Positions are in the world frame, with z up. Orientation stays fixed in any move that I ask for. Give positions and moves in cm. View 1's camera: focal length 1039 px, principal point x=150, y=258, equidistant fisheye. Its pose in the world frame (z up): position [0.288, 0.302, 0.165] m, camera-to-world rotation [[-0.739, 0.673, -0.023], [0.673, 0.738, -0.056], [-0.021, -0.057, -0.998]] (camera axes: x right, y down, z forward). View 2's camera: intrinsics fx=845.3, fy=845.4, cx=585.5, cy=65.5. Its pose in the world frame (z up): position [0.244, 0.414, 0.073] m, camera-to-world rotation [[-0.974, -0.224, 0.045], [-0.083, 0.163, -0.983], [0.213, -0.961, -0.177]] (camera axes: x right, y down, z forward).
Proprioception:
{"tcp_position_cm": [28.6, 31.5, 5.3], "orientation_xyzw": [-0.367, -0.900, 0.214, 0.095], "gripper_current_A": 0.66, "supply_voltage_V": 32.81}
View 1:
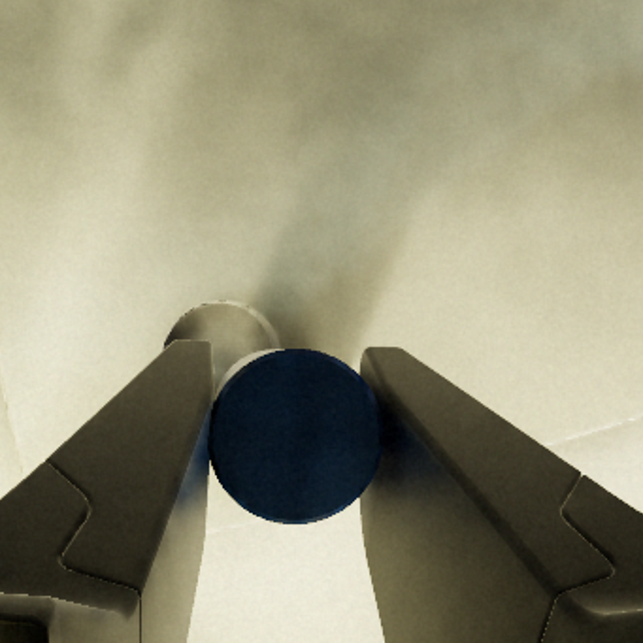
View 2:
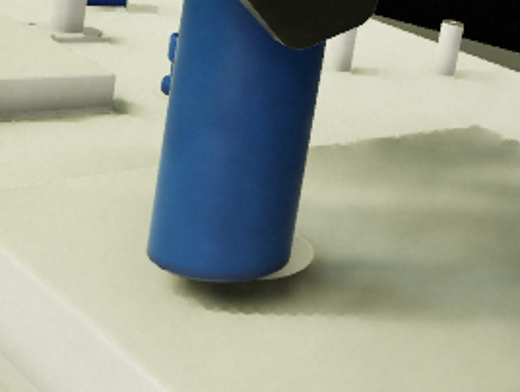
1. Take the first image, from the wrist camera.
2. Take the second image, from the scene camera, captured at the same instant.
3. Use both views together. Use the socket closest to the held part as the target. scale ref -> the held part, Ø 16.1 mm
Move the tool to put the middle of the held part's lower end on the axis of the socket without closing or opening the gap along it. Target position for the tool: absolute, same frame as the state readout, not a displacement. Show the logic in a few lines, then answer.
Now at [28.6, 31.5, 5.3]
Move by [0.1, -0.9, 0.0]
x: 28.6 + 0.1 = 28.7
y: 31.5 - 0.9 = 30.6
z: 5.3 + 0.0 = 5.3
Final answer: [28.7, 30.6, 5.3]

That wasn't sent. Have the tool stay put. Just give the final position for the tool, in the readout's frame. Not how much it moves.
[28.6, 31.5, 5.3]
